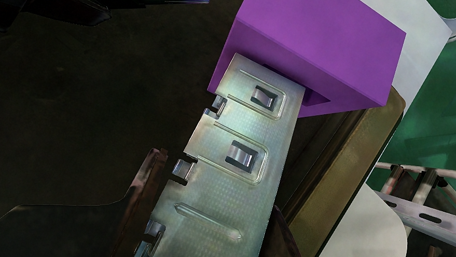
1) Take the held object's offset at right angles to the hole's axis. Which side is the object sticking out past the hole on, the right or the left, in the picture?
left
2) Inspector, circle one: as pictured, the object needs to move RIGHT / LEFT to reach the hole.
Right
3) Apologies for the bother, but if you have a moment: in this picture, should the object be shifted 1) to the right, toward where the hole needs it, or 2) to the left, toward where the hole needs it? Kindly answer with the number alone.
1
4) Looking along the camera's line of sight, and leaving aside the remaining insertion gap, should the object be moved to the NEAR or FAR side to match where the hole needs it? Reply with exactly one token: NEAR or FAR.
FAR
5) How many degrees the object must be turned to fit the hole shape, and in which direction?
6.8° clockwise
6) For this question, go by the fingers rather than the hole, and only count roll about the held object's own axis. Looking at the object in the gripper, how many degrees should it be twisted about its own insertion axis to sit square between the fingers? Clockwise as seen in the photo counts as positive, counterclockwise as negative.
13.8°
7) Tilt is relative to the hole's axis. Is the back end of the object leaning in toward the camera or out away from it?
toward
